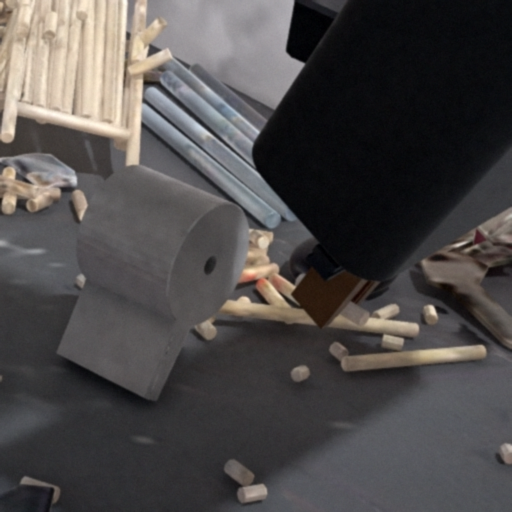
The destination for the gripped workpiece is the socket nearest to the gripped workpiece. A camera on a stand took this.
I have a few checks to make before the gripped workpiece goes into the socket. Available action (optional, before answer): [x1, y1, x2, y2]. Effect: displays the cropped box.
[190, 130, 430, 370]
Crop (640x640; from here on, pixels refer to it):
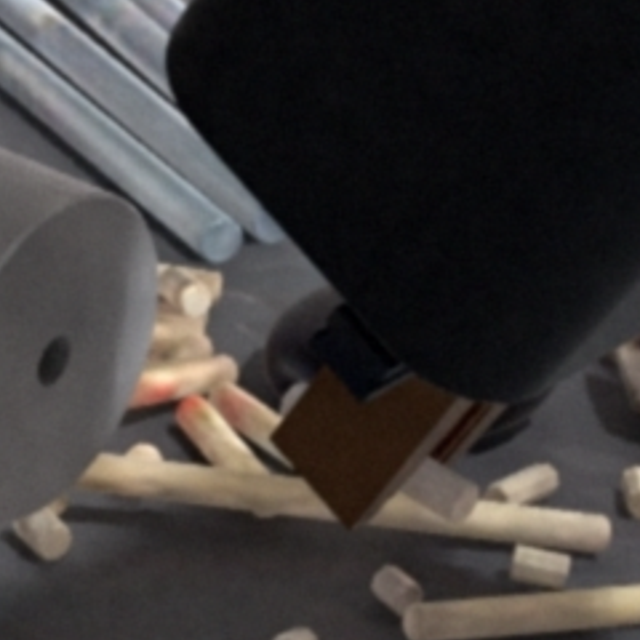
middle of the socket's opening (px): (54, 361)
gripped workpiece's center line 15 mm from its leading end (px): (402, 467)
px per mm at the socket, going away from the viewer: 4.7
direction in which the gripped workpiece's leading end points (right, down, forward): [-0.77, -0.46, 0.45]
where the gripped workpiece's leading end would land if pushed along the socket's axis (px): (78, 307)
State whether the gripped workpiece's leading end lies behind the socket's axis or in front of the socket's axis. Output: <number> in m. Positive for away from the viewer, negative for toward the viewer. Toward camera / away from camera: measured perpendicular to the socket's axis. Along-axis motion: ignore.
0.0001
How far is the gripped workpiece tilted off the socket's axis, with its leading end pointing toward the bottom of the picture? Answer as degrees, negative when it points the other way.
-7
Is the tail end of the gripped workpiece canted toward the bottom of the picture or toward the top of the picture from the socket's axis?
down
